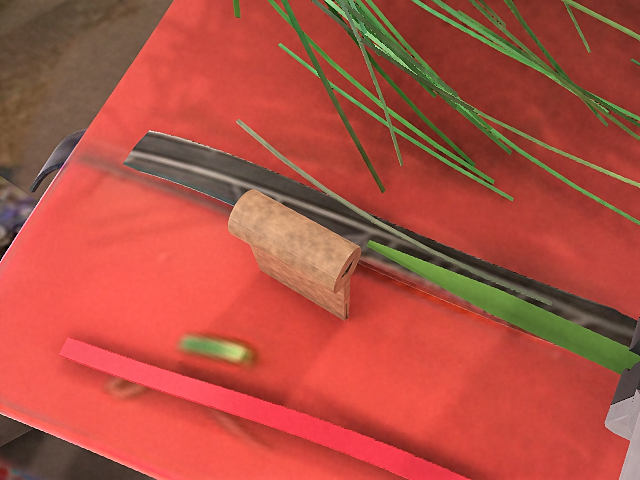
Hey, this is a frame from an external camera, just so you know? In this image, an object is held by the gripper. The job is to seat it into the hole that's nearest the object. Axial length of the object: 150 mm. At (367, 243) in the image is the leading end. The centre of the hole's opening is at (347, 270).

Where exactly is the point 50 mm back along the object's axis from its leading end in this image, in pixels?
(540, 321)
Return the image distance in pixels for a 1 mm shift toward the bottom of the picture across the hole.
3.5
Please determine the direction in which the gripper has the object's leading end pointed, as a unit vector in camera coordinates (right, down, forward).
[-0.87, -0.41, 0.27]
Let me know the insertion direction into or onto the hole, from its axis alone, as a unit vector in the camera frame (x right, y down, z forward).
[-0.84, -0.46, 0.29]
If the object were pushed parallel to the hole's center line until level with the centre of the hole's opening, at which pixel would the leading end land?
(364, 241)
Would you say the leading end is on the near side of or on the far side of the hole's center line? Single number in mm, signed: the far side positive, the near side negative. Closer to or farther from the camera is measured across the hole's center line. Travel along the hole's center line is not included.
1.6
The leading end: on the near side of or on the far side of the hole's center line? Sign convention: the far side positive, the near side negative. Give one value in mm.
1.6
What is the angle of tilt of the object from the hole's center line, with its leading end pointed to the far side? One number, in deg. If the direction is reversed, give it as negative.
-1
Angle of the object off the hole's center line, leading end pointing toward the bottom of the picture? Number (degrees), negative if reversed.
4
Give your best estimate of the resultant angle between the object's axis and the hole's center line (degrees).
4°
